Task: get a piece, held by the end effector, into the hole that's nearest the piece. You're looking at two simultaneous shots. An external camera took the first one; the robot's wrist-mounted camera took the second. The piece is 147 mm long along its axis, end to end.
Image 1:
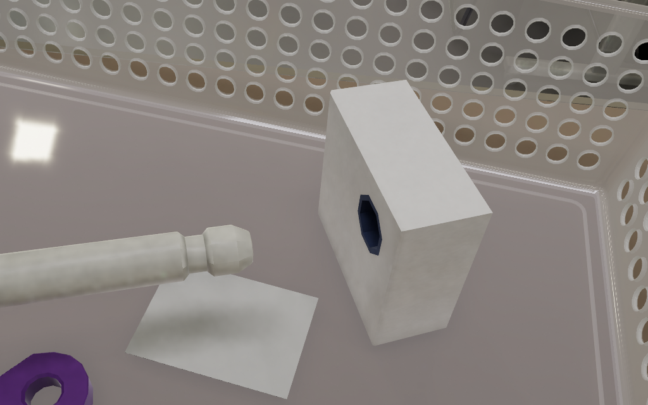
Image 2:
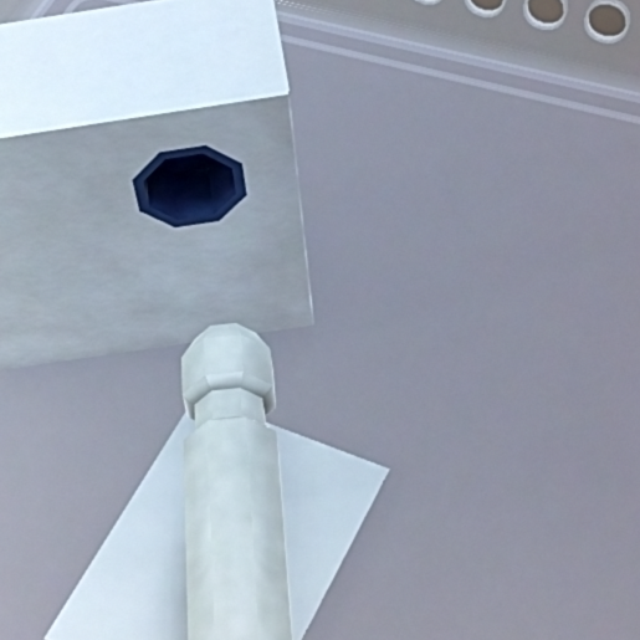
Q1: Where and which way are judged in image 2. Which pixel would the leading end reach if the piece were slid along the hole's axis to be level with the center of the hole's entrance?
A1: [205, 163]

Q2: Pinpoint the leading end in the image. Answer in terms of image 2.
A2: [226, 342]

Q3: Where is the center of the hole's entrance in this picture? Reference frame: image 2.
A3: [190, 187]

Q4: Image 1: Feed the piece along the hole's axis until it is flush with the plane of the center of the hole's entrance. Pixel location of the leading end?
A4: [375, 221]

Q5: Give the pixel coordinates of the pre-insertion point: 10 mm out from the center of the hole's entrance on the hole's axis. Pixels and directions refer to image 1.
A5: [335, 231]

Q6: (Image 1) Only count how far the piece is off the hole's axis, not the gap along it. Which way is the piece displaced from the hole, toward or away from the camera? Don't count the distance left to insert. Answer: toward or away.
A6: toward

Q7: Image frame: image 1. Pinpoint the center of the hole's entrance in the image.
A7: [369, 224]

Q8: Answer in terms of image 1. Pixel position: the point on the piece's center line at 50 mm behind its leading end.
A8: [42, 274]

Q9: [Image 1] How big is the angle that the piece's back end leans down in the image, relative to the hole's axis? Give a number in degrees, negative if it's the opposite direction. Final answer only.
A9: -3.5

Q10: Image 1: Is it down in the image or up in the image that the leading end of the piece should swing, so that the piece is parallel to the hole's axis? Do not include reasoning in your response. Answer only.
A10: Up

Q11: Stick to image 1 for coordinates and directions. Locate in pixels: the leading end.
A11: [250, 246]

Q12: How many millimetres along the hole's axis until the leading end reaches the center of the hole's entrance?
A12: 34.7 mm

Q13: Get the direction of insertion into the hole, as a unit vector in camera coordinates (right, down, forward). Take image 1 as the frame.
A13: [0.95, -0.18, 0.26]

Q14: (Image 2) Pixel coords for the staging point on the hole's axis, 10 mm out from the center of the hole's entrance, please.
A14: [195, 235]

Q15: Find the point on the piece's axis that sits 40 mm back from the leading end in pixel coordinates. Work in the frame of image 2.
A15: [239, 597]

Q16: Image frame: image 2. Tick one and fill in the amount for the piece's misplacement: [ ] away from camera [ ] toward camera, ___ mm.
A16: Toward camera, 4.9 mm

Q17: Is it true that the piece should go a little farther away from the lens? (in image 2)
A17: Yes
